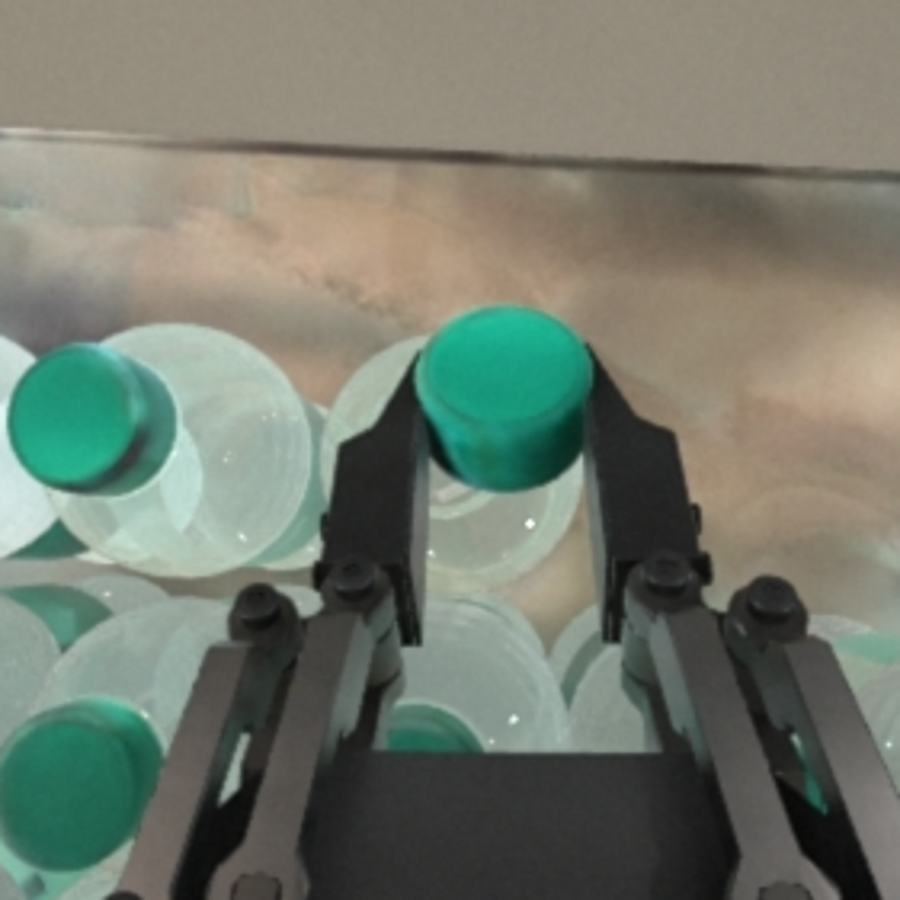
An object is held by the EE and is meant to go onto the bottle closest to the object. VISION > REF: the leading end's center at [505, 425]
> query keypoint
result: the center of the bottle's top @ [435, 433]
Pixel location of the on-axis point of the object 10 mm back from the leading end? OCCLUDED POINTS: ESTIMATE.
[503, 391]
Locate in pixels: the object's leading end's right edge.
[589, 423]
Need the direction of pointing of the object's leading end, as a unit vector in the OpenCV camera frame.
[0.11, 0.62, 0.78]
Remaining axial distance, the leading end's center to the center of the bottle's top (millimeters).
Can't tell exactly when looking along the axis: probably 2 to 22 mm. A side view would help.
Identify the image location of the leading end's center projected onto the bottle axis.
[432, 427]
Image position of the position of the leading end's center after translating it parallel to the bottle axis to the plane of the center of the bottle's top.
[504, 431]
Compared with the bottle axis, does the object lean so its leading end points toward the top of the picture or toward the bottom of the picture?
down
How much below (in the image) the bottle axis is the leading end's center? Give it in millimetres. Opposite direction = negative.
-0.3
